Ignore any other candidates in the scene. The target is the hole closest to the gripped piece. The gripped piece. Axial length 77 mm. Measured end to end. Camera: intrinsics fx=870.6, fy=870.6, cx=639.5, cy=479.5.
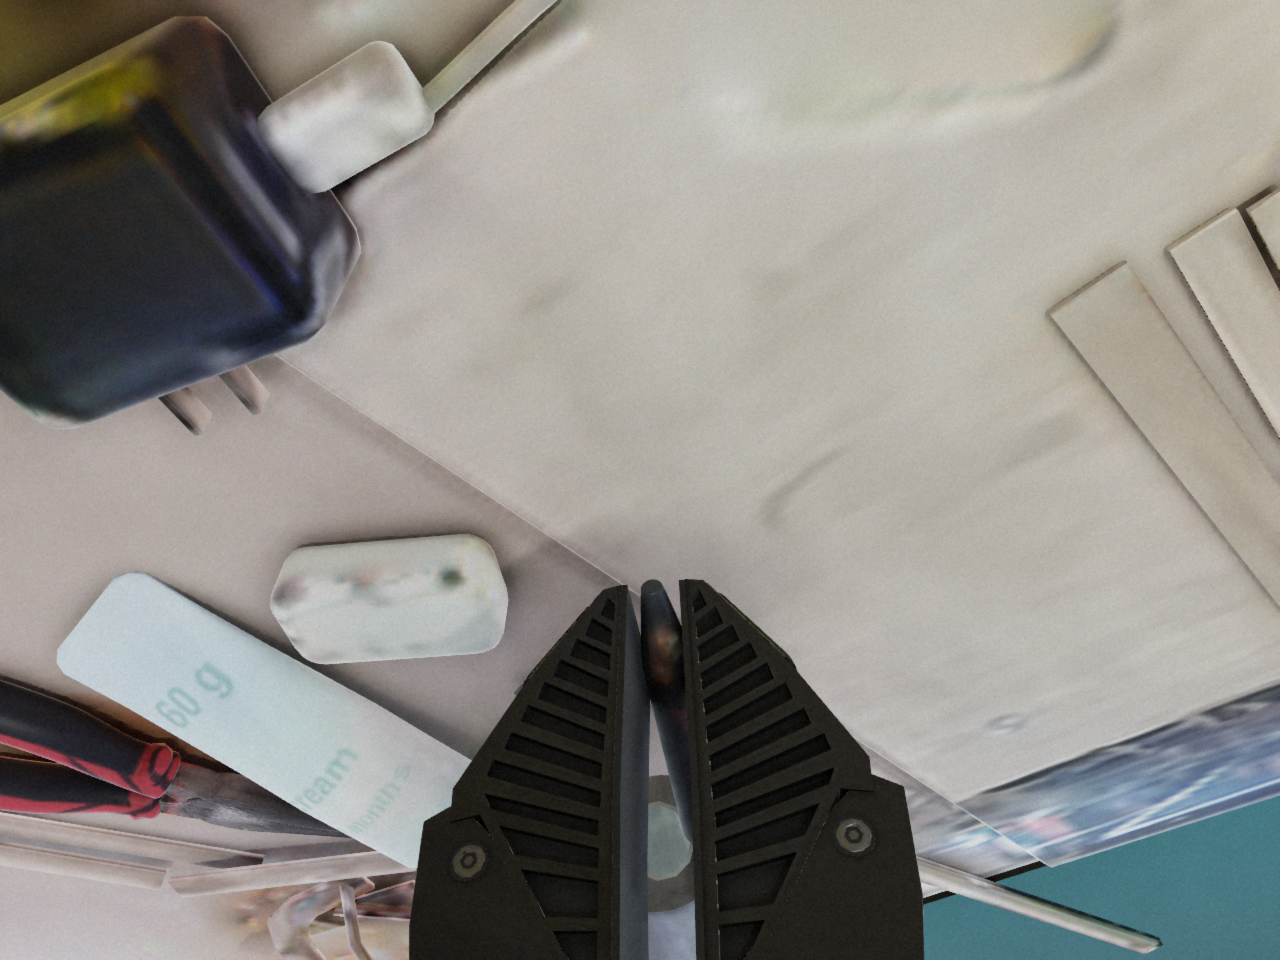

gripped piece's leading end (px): (704,828)
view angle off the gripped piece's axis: 31 degrees

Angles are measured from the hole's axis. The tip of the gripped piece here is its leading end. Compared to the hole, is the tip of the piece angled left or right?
Left.

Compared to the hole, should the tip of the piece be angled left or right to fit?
Right.
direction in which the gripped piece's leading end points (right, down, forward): [0.16, 0.79, 0.60]

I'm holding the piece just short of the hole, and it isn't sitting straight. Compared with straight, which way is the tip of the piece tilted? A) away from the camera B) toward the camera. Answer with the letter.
B

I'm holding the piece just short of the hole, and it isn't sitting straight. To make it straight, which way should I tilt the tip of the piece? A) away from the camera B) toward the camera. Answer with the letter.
A
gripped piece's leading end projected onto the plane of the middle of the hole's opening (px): (705,833)
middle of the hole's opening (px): (658,839)
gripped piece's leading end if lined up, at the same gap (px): (656,835)
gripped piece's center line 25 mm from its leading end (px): (690,763)
